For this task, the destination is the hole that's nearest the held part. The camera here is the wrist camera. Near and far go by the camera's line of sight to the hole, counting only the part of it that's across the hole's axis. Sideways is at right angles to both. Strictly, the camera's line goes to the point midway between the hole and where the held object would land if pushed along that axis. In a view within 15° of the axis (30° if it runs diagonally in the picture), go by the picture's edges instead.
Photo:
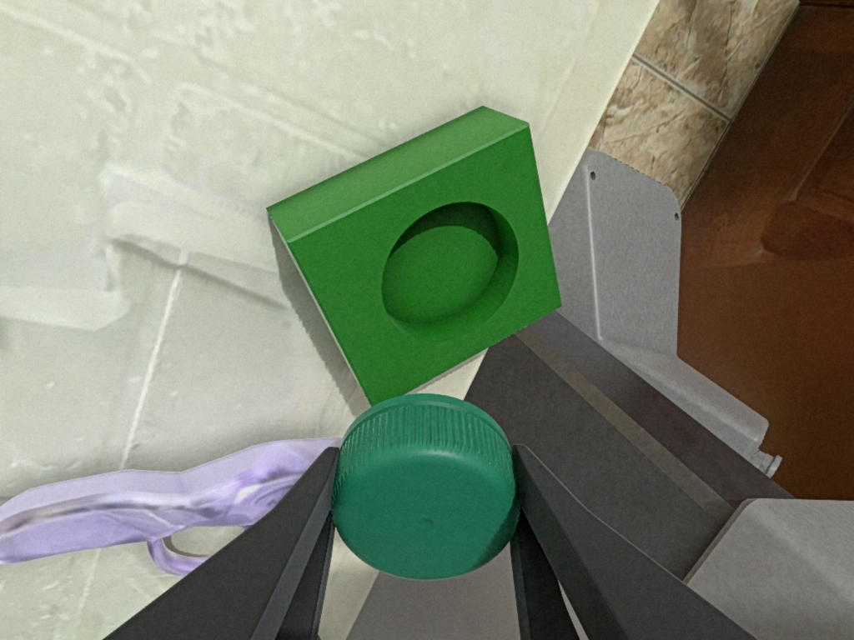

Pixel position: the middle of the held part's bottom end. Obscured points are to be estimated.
(425, 463)

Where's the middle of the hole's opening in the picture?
(453, 275)

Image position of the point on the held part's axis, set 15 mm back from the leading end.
(424, 510)

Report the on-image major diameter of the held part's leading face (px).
173 px

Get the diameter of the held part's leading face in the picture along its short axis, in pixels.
131 px

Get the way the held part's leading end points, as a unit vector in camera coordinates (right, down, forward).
[0.01, -0.48, 0.88]

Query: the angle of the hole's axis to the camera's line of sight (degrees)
38°

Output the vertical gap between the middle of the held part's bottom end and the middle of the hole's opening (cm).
4.1 cm

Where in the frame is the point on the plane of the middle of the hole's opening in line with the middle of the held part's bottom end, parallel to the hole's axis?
(369, 373)

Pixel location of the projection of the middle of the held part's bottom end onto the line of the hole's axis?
(530, 346)

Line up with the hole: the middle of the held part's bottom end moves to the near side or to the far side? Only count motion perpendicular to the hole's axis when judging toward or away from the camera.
near side

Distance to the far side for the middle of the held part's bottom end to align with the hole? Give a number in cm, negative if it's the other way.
-0.9

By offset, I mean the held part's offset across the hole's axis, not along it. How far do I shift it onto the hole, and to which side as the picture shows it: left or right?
38 mm to the right

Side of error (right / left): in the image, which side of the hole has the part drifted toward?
Left

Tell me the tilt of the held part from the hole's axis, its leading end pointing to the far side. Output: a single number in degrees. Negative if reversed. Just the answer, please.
16

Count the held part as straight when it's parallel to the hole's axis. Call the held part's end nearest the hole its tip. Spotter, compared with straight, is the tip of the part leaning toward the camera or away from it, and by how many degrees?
Away from the camera, 16°
